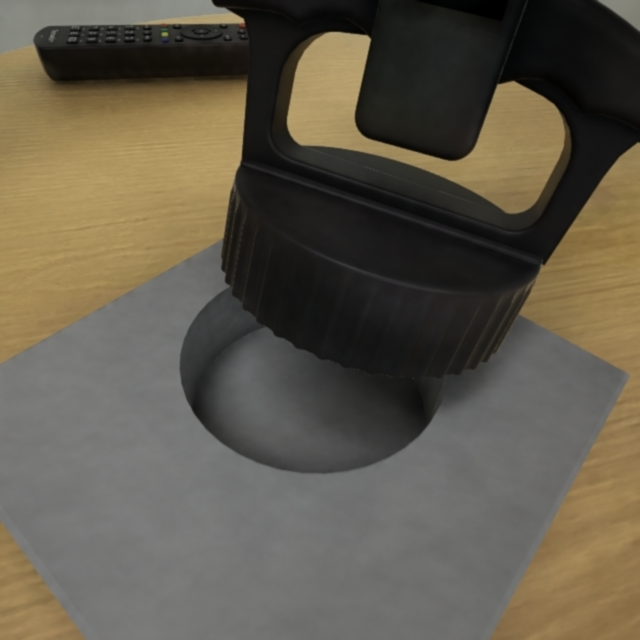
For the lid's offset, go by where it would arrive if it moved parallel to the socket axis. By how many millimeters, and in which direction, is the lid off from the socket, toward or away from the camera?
4.1 mm away from the camera
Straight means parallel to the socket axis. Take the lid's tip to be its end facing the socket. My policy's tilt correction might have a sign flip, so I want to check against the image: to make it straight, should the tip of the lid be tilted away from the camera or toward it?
The tip should be tilted away from the camera.
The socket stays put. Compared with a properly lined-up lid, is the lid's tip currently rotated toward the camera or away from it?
The tip is rotated 11° toward the camera.
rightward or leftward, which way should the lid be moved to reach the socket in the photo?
leftward
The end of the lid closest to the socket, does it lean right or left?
It leans left.
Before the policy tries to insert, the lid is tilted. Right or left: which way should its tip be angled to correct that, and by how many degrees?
Right, 9 degrees
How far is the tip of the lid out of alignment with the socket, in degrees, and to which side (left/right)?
9 degrees, left
